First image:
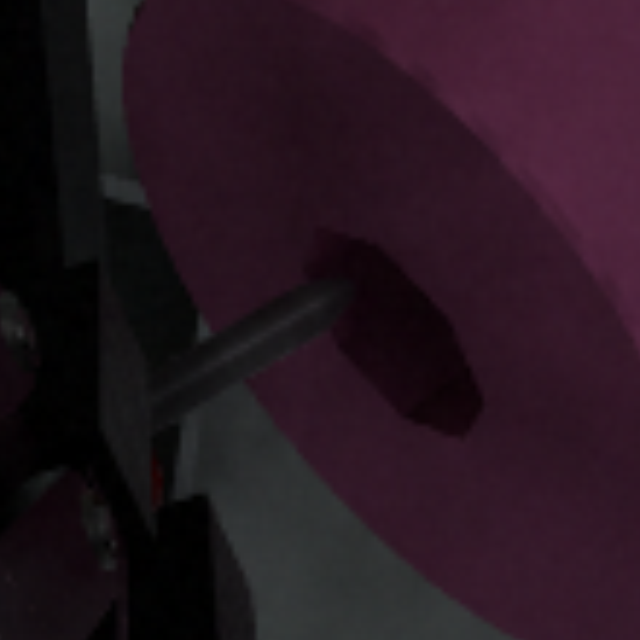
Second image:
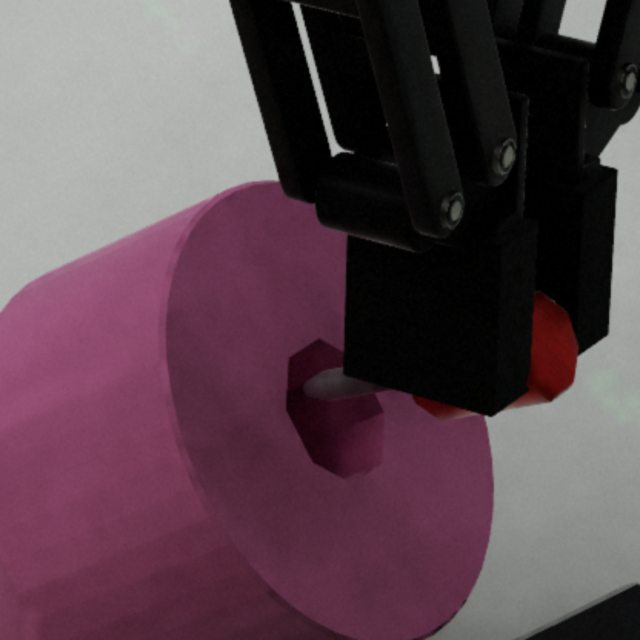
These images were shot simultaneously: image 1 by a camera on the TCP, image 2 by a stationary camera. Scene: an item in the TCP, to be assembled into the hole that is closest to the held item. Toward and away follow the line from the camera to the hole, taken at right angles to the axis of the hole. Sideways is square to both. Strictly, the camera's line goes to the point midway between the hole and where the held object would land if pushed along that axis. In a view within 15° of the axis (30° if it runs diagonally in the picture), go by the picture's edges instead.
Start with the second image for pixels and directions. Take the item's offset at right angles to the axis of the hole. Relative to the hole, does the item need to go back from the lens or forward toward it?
Back from the lens, 7.9 mm.

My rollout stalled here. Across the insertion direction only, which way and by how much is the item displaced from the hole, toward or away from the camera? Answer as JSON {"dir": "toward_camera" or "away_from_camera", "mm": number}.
{"dir": "toward_camera", "mm": 7.9}

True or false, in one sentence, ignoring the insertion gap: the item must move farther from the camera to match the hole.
True, it must move farther from the camera.

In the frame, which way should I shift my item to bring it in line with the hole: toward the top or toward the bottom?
bottom

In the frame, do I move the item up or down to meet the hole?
down

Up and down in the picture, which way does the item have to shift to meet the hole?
Down

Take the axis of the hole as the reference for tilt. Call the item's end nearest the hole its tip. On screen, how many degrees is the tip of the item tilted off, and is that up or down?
9.8°, up

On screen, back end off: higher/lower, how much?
Lower, 9.8°

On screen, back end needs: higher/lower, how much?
Higher, 9.8°
